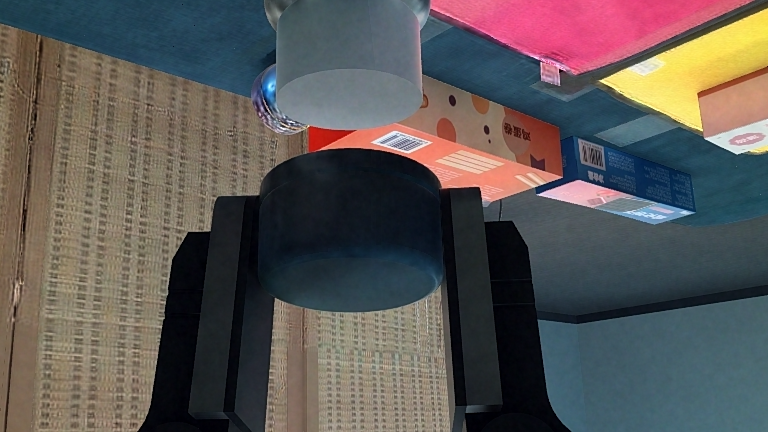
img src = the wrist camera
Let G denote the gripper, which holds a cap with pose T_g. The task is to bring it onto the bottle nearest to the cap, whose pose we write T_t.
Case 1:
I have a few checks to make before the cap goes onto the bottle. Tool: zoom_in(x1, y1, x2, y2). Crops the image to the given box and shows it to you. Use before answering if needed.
zoom_in(220, 0, 550, 330)
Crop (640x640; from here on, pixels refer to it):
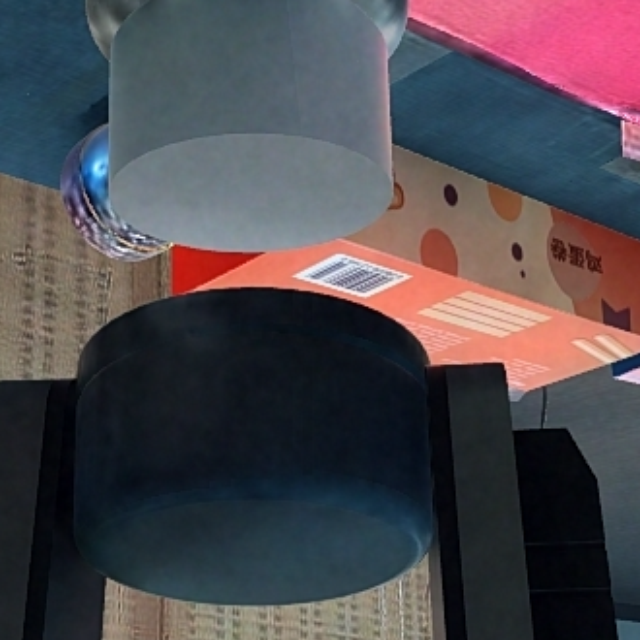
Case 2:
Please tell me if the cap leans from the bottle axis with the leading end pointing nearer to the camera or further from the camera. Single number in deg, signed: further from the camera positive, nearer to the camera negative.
9
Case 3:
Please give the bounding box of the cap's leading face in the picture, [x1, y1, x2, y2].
[77, 283, 431, 443]
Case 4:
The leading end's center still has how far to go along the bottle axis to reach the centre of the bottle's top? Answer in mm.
17.8 mm
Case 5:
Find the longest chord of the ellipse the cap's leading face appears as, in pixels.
354
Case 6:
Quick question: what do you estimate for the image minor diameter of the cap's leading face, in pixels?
160
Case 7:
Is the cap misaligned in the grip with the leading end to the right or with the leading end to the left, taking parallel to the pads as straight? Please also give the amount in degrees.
0°
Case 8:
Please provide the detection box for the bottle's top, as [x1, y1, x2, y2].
[110, 133, 393, 255]
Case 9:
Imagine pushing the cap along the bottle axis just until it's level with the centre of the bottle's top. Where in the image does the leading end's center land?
(252, 191)
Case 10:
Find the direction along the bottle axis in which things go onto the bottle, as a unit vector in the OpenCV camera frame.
[-0.03, -0.96, 0.28]
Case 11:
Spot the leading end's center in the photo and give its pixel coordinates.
(255, 372)
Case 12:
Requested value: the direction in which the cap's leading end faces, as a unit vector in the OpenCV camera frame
[-0.02, -0.91, 0.42]
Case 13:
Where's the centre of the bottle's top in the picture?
(251, 199)
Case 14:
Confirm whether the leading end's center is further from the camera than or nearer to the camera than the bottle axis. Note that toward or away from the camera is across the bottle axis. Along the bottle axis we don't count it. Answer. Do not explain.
nearer
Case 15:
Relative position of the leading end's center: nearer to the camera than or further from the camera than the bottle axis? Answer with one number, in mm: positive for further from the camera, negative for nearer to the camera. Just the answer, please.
-1.8
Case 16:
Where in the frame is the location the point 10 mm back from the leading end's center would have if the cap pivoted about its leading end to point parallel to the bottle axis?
(256, 479)
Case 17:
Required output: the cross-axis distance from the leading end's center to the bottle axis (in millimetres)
1.8
